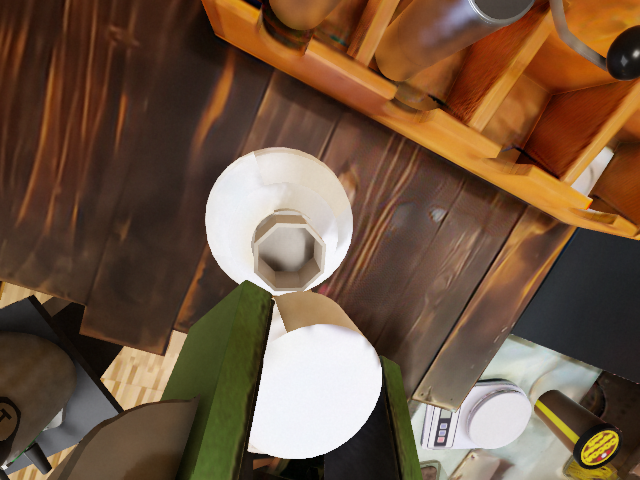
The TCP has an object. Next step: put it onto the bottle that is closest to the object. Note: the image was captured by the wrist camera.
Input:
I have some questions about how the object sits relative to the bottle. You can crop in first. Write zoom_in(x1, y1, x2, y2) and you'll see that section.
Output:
zoom_in(160, 150, 490, 480)
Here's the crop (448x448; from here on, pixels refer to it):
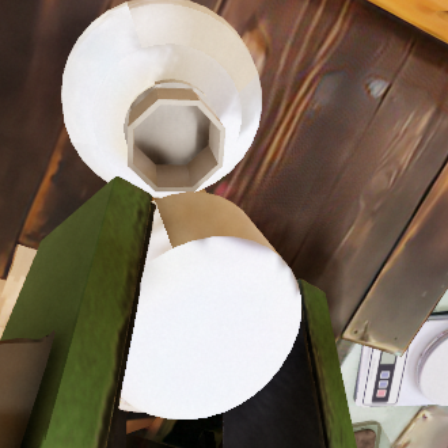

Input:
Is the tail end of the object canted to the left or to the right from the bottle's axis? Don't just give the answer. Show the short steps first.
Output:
Leading end at [184, 268]
20 mm back along its center line: [211, 338]
If it were straight, that would be at [197, 344]
The difference has a component of 15.2 px to the right
At about 6.47 px/mm, that's 15.2 / 6.47 = 2.3 mm
Its tail end leans asin(2.3 / 20) = 7° that way, so its leading end points to the left
Answer: Right

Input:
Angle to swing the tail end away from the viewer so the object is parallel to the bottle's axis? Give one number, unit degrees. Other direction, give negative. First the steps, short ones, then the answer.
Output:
If it were straight, the object would be seen about 35° from end-on
It's seen about 34° from end-on
Its tail end leans 35 - 34 = 1° toward the viewer, so its leading end points away from the viewer
Answer: +1

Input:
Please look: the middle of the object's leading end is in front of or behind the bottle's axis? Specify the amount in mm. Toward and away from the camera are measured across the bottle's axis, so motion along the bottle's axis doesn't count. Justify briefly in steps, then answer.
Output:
Leading end at [184, 268], bottle at [176, 147]
Gap along the axis ≈ 31.4 mm
Pushed straight on, it lands at [173, 200]
Its miss has a component of 50.8 px away from the viewer
Scale that way ≈ 3.44 px/mm
Offset = 50.8 / 3.44 = 14.8 mm
Answer: 14.8 mm behind

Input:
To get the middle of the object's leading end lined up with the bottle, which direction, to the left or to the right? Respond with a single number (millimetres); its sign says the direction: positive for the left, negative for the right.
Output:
-3.8

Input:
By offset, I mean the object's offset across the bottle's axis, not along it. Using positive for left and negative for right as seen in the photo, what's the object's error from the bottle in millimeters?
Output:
+3.8 mm

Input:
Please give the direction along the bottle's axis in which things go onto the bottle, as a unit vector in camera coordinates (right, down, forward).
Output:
[-0.17, -0.26, 0.95]

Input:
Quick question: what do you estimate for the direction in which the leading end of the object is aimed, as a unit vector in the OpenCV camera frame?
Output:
[-0.28, -0.22, 0.93]
